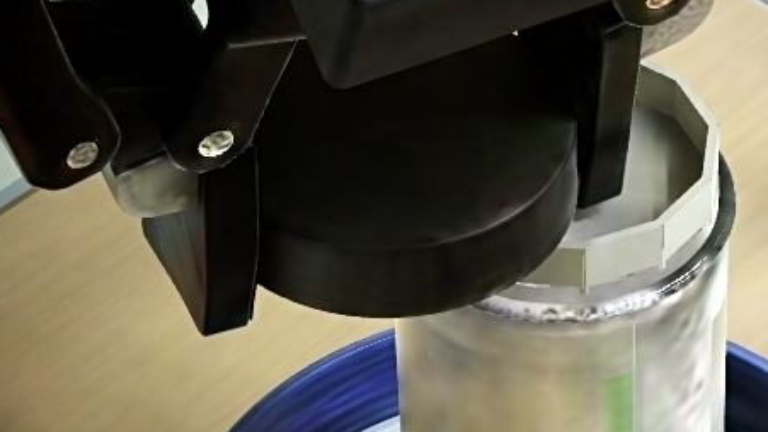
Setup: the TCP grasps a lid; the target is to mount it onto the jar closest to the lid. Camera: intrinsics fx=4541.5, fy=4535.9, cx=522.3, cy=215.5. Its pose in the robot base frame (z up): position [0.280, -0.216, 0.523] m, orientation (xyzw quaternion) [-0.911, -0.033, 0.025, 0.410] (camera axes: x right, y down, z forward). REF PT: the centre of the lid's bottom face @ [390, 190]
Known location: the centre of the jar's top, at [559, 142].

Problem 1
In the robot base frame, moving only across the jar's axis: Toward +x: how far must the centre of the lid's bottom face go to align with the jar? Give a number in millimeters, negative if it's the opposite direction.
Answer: +22
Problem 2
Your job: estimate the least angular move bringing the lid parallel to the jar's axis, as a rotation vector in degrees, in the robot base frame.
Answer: [-1, 0, 0]
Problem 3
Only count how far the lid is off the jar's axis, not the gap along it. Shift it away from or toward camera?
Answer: Away
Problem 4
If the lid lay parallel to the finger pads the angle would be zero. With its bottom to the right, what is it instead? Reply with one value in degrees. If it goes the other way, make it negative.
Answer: +1
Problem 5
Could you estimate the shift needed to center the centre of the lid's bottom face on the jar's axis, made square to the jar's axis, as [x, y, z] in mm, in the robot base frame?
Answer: [21.6, 14.8, 0.0]
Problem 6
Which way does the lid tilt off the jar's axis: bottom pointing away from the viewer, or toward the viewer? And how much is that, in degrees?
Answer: 1° away
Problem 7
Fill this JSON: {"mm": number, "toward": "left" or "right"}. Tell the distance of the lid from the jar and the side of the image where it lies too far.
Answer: {"mm": 23, "toward": "left"}
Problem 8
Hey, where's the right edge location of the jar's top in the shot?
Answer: [721, 136]
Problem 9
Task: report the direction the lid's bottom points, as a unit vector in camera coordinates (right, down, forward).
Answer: [0.02, 0.74, 0.67]
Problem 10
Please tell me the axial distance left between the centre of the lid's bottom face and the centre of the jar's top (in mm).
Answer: 3
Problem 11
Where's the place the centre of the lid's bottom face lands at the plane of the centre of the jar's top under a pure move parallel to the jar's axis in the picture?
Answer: [391, 207]
